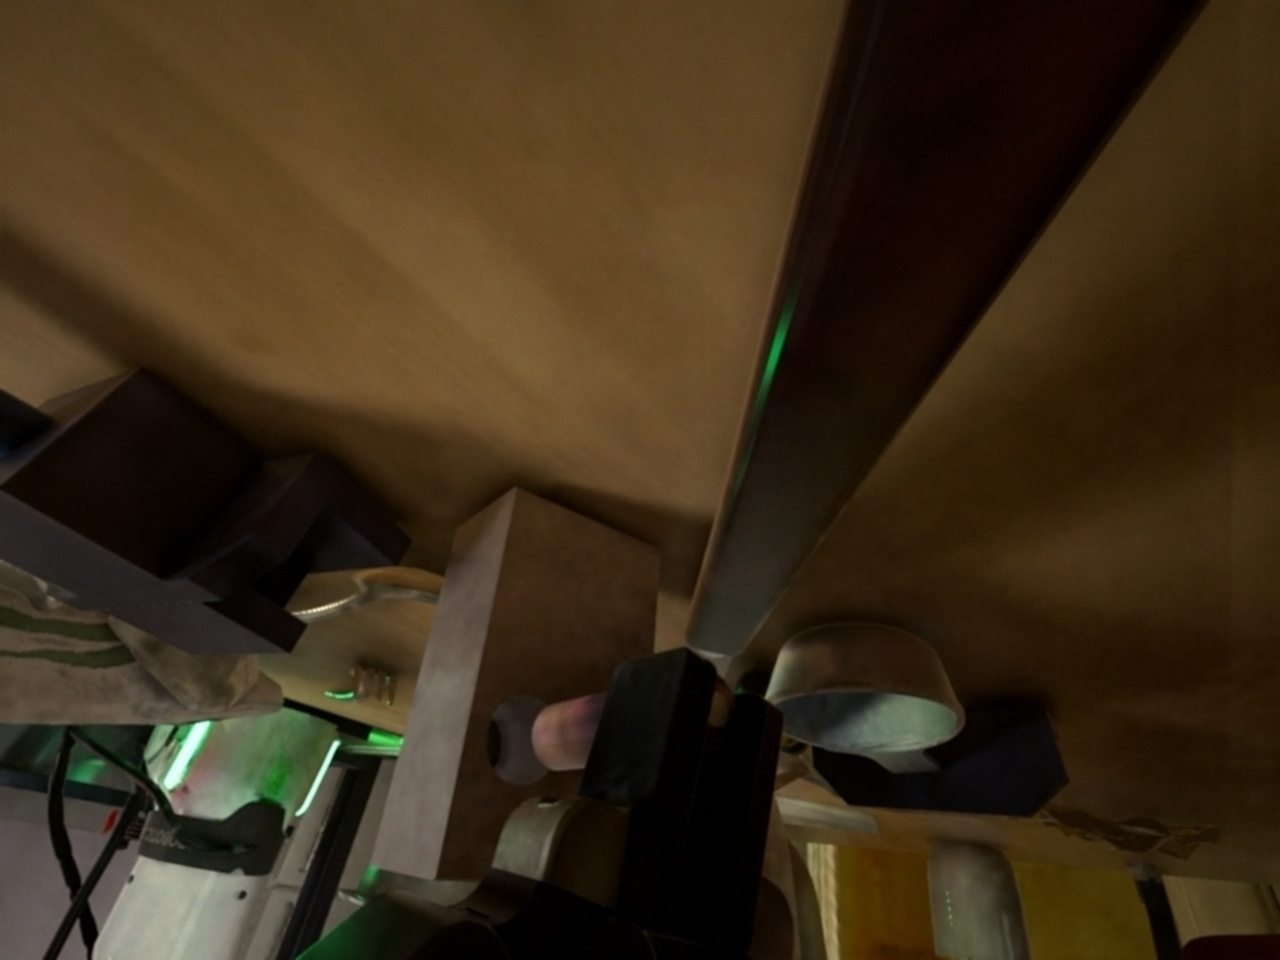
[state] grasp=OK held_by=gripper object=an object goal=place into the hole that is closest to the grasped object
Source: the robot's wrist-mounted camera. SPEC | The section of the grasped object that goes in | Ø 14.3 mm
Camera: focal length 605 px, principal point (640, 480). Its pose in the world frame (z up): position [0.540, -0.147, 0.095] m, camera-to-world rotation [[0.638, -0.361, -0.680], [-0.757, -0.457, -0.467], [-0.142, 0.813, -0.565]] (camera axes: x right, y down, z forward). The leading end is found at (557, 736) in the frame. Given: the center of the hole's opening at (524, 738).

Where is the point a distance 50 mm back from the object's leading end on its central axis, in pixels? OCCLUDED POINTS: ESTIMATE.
(713, 709)
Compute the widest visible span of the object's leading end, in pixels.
67 px
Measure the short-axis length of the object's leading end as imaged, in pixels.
52 px
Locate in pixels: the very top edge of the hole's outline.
(522, 694)
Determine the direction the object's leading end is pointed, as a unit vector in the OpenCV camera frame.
[-0.64, 0.38, 0.67]
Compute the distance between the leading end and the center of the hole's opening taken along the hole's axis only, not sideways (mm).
11.1 mm
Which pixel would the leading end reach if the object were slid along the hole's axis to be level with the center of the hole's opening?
(532, 739)
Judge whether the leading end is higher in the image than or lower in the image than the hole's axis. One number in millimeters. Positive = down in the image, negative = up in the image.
0.5
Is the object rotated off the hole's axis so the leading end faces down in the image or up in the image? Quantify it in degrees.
Down, 1 deg
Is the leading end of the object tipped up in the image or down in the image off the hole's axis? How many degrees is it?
Down, 1 deg
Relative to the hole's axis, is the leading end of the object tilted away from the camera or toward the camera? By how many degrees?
0 deg
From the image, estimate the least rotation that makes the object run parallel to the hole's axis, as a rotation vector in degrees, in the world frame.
[0, -1, 0]
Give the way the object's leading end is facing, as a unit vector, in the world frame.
[-1.00, -0.01, 0.02]
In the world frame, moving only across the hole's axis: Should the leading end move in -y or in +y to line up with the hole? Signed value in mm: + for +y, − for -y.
2.3
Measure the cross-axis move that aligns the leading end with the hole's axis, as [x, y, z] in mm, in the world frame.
[0.0, 2.3, 0.3]
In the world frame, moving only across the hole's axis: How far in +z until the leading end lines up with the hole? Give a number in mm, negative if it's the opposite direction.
0.3
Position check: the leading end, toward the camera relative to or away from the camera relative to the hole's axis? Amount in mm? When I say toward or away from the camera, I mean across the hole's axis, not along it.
Away, 2.2 mm
